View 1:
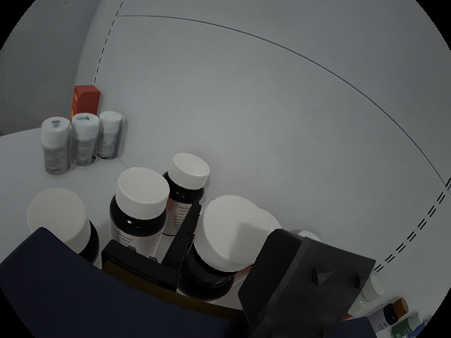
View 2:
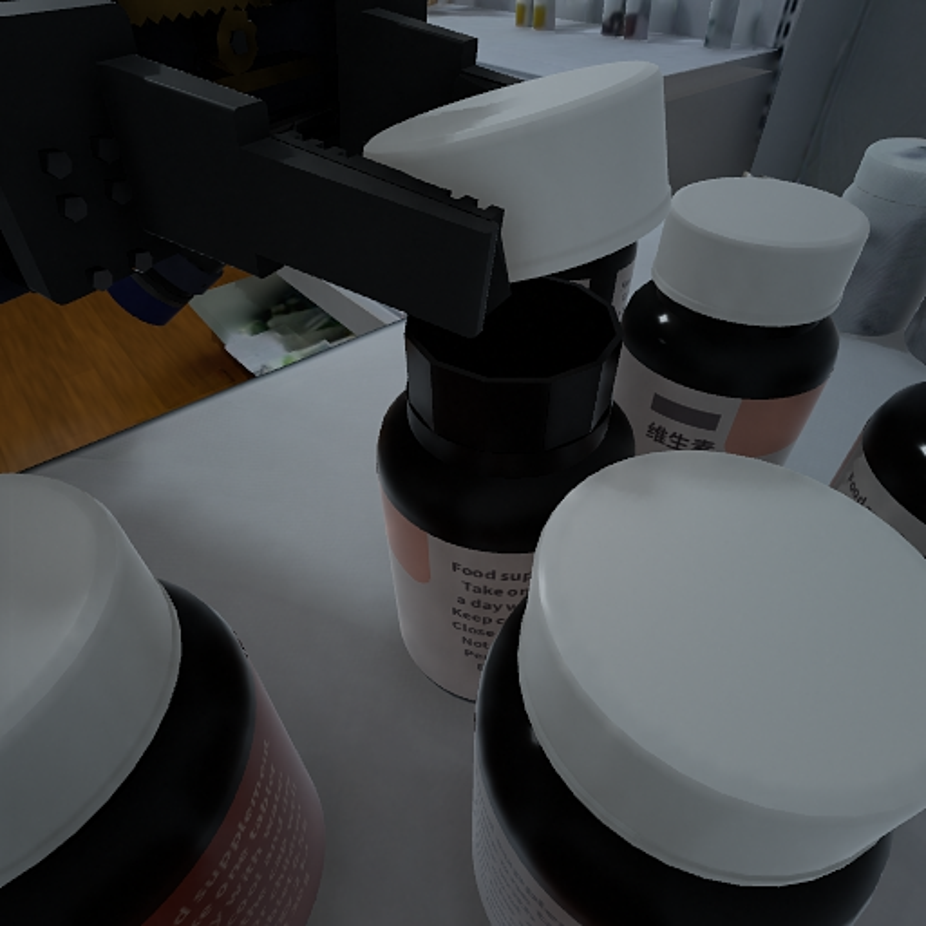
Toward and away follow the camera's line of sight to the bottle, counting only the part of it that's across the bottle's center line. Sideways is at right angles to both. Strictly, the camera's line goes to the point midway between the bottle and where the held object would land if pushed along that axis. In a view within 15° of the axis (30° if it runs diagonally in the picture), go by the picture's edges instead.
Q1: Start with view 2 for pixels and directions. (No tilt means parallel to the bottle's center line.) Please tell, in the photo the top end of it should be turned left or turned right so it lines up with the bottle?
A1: right
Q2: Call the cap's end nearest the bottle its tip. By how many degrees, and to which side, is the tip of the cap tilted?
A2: 14° to the right
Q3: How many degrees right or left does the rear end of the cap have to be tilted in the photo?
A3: 14° right.
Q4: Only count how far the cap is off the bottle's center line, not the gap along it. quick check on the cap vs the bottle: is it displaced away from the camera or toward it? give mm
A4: away from the camera, 1.2 mm
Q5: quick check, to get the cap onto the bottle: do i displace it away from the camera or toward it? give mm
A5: toward the camera, 1.2 mm
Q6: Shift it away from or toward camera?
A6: Toward
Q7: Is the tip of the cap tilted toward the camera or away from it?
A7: toward
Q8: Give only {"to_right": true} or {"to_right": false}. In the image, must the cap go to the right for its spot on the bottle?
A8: {"to_right": false}
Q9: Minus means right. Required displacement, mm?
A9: 1.5 mm
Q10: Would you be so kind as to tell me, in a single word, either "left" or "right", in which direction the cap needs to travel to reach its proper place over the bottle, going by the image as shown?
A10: left
